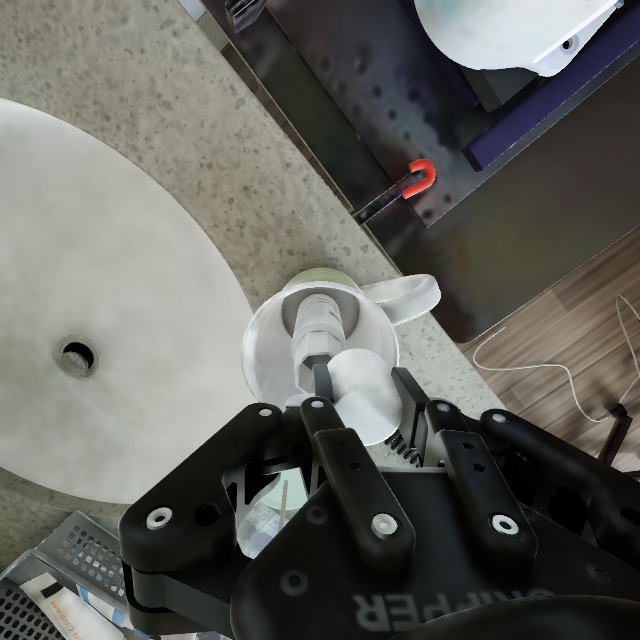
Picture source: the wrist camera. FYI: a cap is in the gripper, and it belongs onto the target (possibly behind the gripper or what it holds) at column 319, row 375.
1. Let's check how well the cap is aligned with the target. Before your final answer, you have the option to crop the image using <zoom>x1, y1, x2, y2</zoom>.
<zoom>230, 300, 440, 510</zoom>
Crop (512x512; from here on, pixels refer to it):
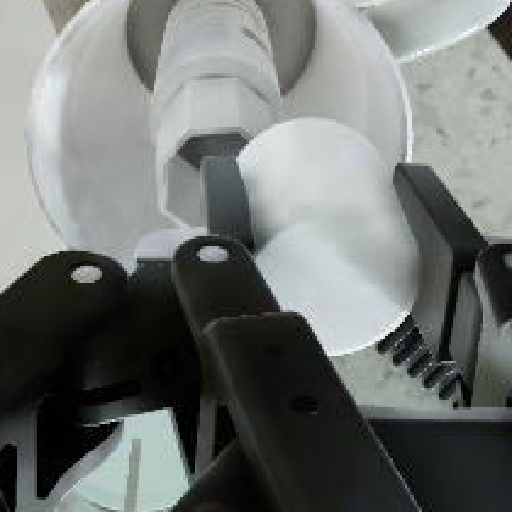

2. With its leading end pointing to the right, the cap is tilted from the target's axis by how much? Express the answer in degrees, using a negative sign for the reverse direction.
-1

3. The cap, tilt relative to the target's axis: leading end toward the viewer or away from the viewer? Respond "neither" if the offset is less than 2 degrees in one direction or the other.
Toward

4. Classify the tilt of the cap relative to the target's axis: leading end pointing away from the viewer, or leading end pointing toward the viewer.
Toward

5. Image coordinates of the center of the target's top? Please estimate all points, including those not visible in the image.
(218, 184)

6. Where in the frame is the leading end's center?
(306, 187)

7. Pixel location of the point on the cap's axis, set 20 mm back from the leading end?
(320, 239)

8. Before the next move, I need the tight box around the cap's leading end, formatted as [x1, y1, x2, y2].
[226, 115, 385, 255]

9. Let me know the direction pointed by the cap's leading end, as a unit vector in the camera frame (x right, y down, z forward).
[-0.04, -0.34, 0.94]

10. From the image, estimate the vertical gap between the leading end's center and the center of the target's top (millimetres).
4.4

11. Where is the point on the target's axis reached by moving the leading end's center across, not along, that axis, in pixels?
(219, 193)

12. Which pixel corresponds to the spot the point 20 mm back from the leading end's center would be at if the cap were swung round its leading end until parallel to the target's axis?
(317, 235)

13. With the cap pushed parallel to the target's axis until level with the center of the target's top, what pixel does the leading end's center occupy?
(303, 178)
